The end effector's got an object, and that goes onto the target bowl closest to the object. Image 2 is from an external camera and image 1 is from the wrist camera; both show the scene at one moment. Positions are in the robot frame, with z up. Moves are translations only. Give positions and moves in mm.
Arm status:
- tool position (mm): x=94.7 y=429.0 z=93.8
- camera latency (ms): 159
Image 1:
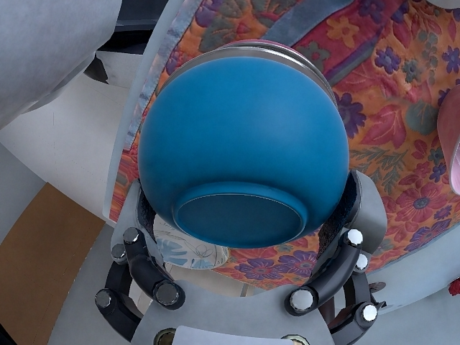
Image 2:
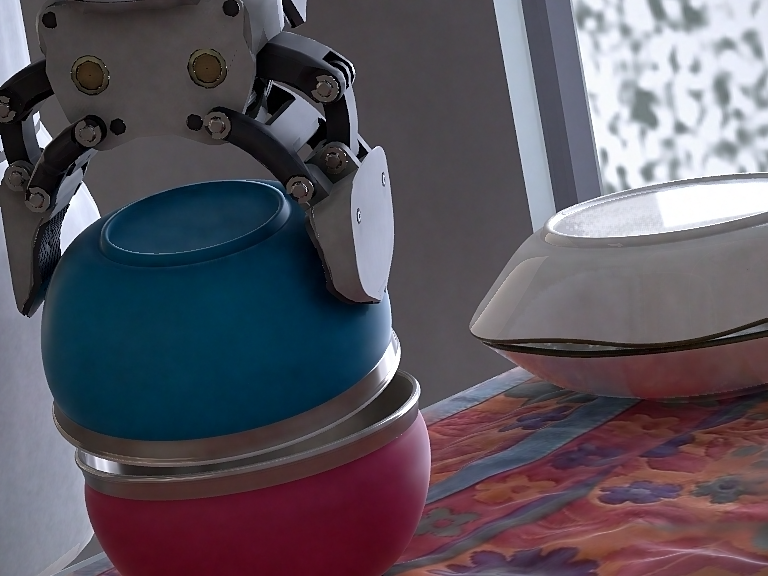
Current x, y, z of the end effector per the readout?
x=94.7 y=429.0 z=93.8
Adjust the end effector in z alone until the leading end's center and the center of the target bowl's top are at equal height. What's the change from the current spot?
x=0.0 y=0.0 z=-13.8
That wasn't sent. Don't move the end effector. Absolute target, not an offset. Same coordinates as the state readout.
x=94.7 y=429.0 z=93.8
